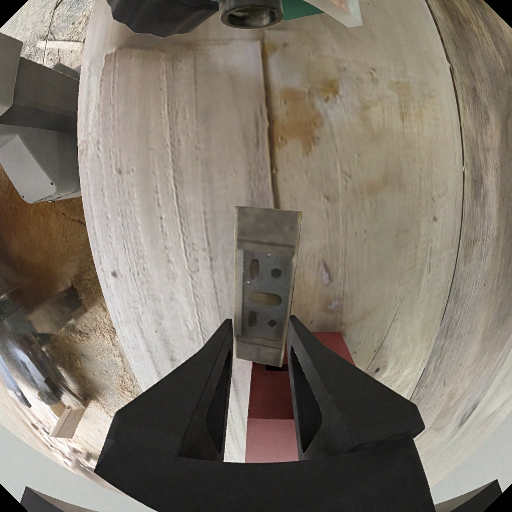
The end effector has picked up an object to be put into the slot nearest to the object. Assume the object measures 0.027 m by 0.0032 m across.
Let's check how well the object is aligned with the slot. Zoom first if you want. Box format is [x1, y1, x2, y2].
[110, 170, 370, 430]
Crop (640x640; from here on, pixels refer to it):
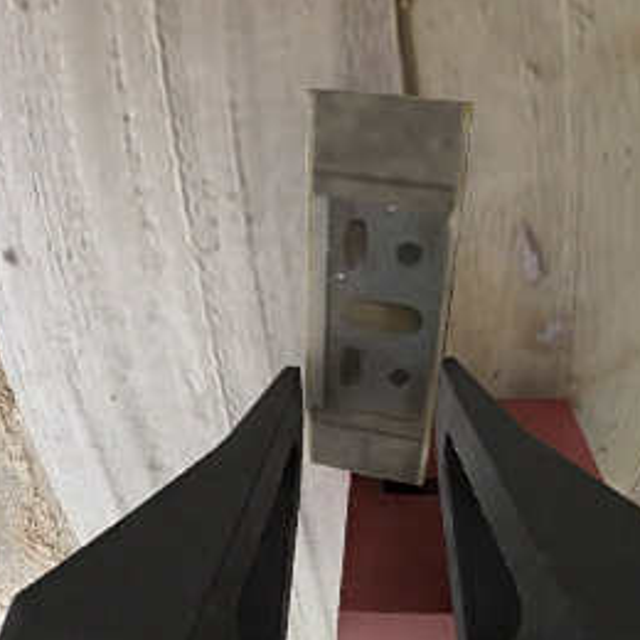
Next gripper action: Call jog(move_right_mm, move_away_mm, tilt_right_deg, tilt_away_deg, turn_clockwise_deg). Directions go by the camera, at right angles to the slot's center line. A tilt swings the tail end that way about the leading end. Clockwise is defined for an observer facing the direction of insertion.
jog(19.3, -0.7, 0, 4, -11)
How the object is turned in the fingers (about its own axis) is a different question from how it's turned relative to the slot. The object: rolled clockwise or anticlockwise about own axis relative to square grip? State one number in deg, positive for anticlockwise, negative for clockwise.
-14
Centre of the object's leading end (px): [364, 470]
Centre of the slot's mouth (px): [449, 486]
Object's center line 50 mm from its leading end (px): [378, 274]
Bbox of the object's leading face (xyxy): [305, 453, 425, 486]
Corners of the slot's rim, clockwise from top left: [383, 475], [511, 478], [515, 495], [383, 493]
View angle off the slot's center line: 47°
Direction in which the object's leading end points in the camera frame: [-0.05, 0.93, 0.36]
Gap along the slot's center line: 1.4 mm
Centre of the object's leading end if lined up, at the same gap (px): [450, 482]
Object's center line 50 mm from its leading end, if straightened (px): [380, 267]
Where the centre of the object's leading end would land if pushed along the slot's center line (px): [364, 474]
